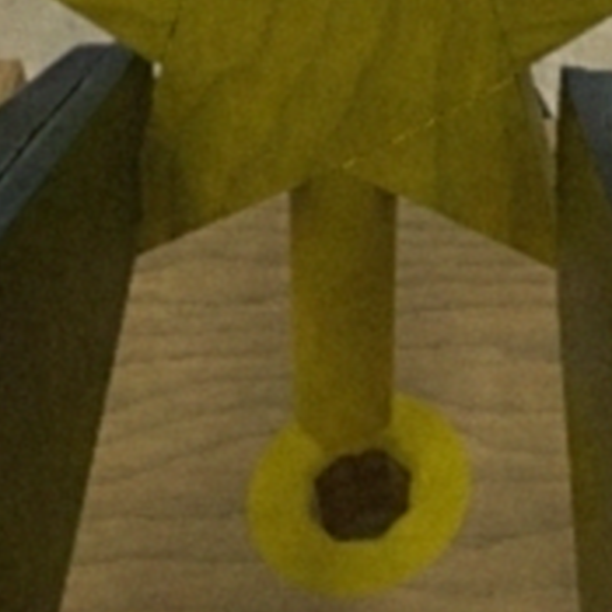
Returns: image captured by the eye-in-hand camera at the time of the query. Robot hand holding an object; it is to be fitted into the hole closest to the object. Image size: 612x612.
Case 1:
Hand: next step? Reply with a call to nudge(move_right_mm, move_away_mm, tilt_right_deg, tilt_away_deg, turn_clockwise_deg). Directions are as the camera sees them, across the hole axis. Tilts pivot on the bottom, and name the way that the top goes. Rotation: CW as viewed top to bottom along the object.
nudge(0.2, 0.1, -7, 0, 0)
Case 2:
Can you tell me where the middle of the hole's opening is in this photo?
(359, 488)
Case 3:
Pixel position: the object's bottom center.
(344, 423)
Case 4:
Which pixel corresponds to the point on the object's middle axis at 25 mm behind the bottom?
(344, 250)
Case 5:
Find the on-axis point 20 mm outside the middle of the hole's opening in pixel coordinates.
(334, 365)
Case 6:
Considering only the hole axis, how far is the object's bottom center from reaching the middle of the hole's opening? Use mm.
11.1 mm
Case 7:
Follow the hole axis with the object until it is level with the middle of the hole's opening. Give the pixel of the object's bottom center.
(358, 489)
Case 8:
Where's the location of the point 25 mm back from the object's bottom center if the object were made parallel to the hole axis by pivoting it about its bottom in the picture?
(311, 257)
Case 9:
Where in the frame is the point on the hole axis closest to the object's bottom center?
(346, 421)
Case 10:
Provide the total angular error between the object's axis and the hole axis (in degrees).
7.3
